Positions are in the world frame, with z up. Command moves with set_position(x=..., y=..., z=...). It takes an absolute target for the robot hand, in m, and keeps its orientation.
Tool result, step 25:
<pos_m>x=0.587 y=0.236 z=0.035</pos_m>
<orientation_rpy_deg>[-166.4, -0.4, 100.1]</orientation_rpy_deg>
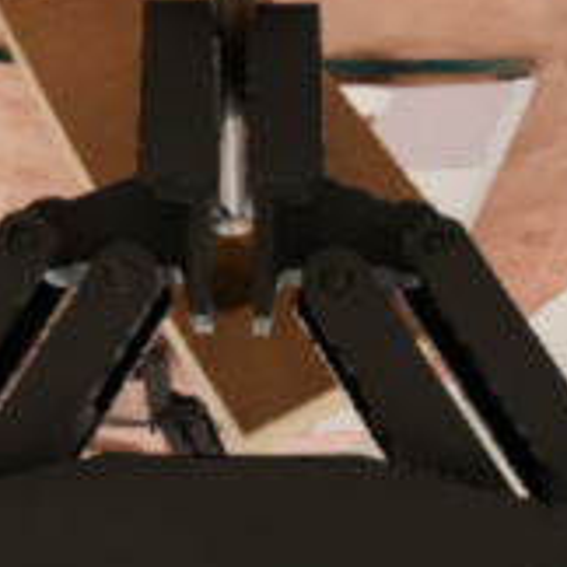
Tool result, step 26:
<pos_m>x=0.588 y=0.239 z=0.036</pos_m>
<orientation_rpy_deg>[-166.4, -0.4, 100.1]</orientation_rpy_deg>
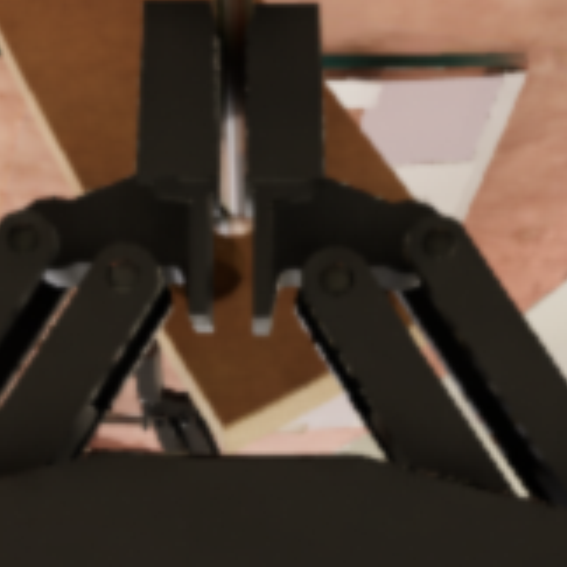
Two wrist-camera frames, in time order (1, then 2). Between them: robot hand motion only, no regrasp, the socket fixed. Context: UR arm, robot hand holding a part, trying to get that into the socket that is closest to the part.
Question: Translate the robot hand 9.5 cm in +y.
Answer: set_position(x=0.588, y=0.334, z=0.036)
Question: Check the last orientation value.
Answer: [-166.4, -0.4, 100.1]
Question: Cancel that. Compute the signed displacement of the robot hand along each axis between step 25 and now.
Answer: x=0.001 y=0.003 z=0.001
